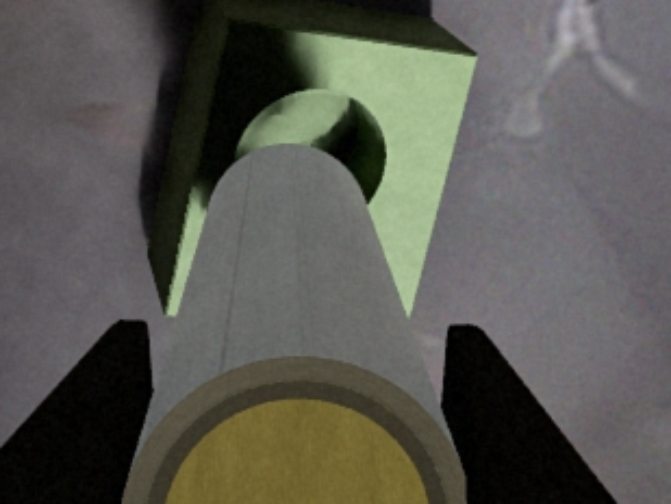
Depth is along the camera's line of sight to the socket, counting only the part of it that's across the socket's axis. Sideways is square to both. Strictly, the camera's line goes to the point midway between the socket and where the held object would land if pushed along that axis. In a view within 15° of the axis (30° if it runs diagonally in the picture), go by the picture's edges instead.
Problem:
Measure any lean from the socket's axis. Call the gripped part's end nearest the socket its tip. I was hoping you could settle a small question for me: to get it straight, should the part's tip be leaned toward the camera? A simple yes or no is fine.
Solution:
Yes
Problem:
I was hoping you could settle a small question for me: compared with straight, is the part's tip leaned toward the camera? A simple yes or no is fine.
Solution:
No
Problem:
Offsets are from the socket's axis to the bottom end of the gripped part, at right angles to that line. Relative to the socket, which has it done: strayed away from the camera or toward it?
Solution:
away
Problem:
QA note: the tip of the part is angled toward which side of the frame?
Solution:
Right
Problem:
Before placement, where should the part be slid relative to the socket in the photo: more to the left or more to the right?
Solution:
It should be slid more to the right.
